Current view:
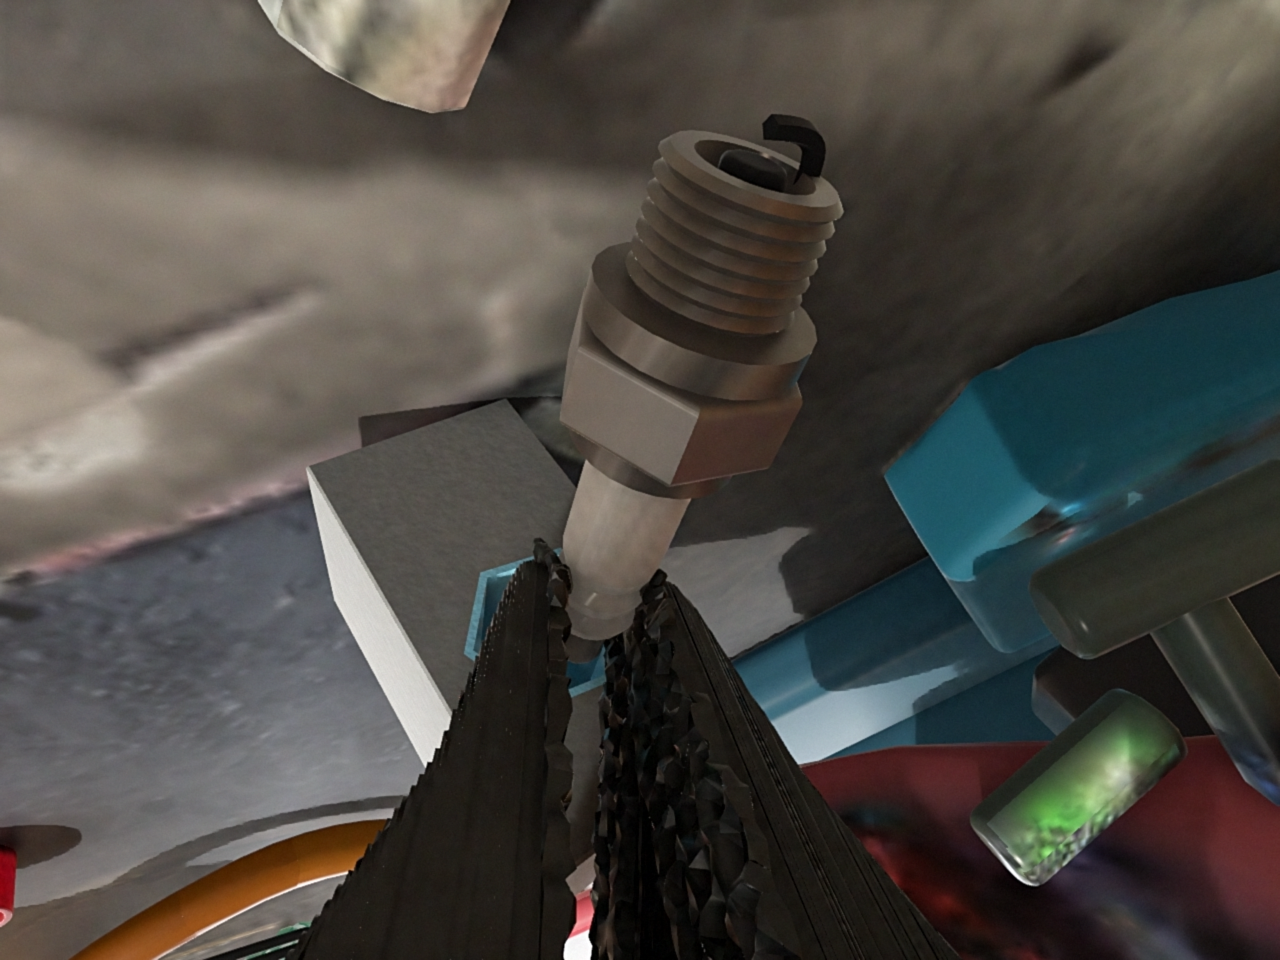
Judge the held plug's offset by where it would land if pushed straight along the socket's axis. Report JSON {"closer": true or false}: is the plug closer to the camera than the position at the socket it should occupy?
{"closer": true}
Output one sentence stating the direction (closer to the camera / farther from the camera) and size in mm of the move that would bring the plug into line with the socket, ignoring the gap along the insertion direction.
Move it 15 mm farther from the camera.
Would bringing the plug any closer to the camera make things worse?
Yes
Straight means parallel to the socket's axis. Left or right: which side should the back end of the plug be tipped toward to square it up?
Left
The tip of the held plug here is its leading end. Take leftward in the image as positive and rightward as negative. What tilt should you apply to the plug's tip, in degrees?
-2°
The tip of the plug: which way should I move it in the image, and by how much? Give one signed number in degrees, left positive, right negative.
-2°
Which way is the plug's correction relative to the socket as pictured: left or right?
Left
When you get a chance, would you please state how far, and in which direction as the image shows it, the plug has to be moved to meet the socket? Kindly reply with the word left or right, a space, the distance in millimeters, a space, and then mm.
left 4 mm
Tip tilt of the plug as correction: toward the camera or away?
As correction, the tip should be tilted 10° away from the camera.
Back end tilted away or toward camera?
away
